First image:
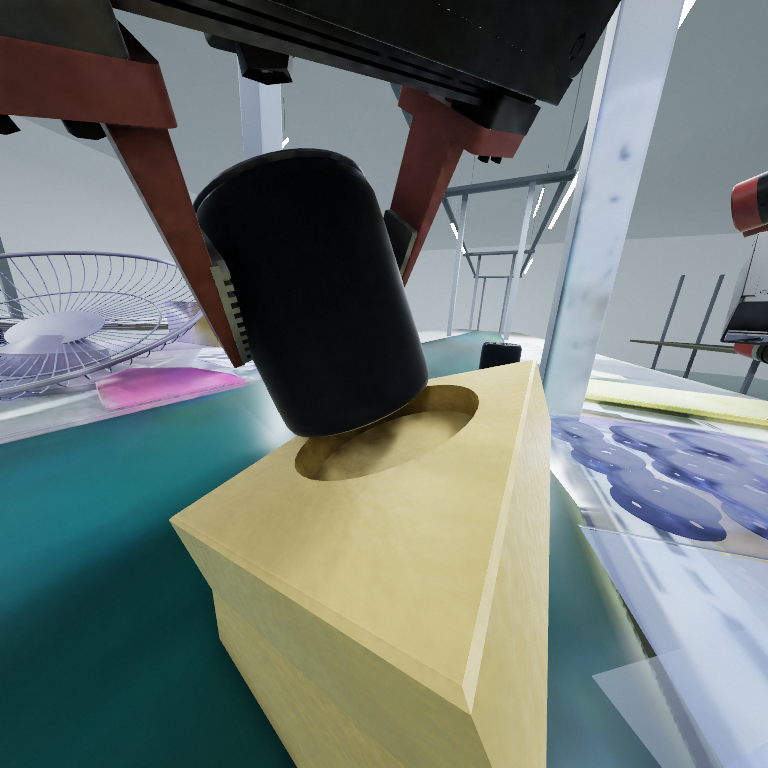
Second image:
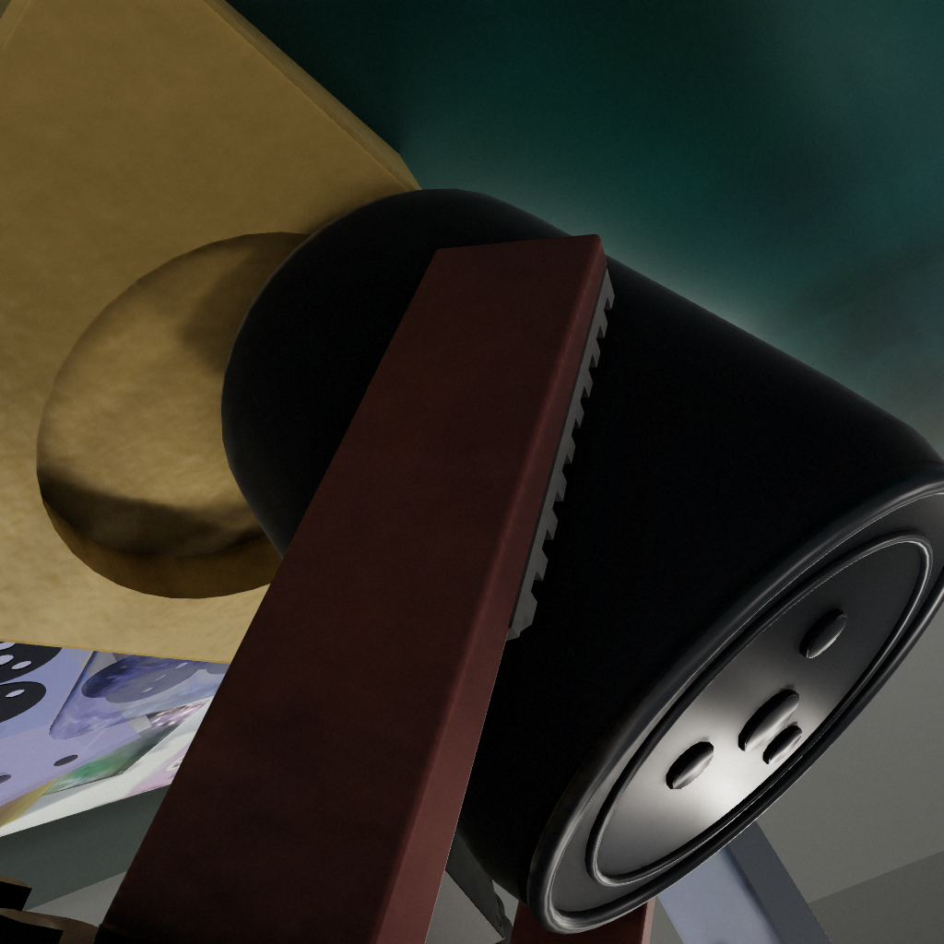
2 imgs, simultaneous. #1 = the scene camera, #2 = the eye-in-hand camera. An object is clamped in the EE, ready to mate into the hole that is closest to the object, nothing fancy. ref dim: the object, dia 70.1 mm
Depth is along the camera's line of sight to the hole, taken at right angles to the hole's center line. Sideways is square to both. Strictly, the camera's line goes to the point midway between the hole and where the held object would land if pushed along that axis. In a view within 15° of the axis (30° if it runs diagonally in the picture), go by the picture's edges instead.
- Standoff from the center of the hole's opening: 4.7 mm
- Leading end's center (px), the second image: (402, 375)
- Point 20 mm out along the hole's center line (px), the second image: (320, 497)

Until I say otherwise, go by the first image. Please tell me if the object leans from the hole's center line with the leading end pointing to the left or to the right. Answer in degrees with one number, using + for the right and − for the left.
0
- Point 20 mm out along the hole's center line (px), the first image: (366, 372)
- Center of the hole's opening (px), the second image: (265, 435)
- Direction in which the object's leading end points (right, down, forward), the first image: [0.33, 0.91, 0.26]
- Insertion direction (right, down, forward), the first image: [0.34, 0.92, 0.20]
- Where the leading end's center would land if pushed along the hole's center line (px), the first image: (364, 409)

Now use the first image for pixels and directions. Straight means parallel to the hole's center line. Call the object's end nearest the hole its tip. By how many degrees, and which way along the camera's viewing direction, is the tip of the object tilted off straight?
4° away from the camera
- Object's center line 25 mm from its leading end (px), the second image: (478, 447)
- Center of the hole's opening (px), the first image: (384, 420)
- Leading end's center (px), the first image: (361, 400)
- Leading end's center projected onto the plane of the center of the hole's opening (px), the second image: (388, 364)
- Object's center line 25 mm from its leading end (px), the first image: (342, 351)

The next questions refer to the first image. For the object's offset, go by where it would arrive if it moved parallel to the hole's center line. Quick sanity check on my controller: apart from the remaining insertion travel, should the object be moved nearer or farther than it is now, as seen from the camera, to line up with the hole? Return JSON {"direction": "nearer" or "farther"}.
{"direction": "nearer"}

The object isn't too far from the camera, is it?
Yes, it is.
